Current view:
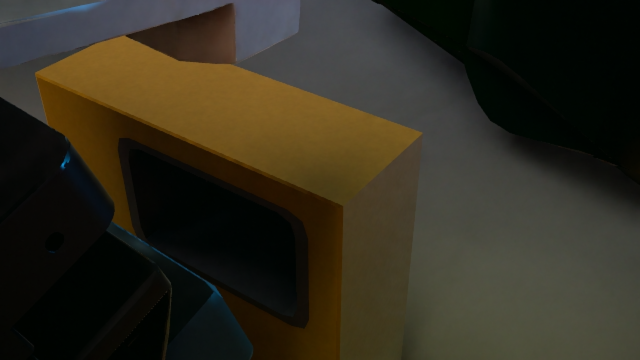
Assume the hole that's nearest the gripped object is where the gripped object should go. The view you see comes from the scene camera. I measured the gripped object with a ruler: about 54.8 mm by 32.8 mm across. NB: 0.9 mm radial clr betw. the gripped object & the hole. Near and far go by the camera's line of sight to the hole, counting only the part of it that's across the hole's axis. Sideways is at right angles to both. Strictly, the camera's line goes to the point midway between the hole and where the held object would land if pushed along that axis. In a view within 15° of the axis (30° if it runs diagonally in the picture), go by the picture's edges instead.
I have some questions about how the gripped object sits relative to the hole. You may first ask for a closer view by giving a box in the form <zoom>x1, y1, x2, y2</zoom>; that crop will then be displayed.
<zoom>20, 10, 370, 360</zoom>
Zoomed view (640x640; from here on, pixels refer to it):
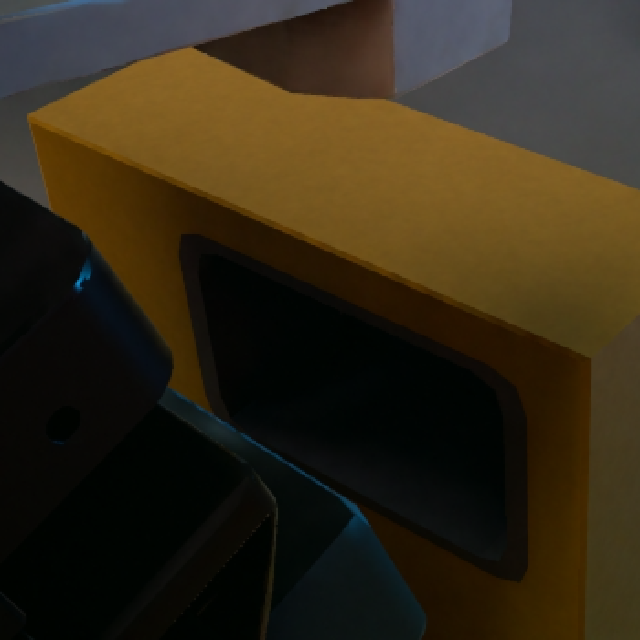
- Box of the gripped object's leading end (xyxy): [103, 337, 441, 620]
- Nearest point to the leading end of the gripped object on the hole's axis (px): (260, 474)
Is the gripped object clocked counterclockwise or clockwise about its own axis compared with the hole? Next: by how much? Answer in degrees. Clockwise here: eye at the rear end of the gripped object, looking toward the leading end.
Counterclockwise, 2.5 deg
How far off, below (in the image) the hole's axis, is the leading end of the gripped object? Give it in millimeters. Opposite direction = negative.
1
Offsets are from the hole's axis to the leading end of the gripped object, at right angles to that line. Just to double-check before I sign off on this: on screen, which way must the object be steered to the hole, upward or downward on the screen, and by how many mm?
Upward, 1 mm
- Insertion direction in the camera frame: [0.58, -0.49, 0.66]
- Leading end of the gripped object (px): (269, 477)
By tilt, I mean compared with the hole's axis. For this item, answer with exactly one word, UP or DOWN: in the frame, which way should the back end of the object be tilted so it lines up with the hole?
UP
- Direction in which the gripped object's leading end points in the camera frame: [0.60, -0.69, 0.40]
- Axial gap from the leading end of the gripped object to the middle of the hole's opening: 18 mm
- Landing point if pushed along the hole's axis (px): (357, 407)
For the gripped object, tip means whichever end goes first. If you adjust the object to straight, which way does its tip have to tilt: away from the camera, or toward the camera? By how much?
Away from the camera, 17.0 degrees
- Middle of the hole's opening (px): (347, 405)
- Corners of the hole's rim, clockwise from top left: (192, 243), (502, 385), (507, 572), (225, 421)
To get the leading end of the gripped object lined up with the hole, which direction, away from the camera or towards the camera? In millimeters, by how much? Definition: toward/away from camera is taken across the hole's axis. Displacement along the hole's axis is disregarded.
Away, 2 mm
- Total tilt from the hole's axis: 19.0 deg
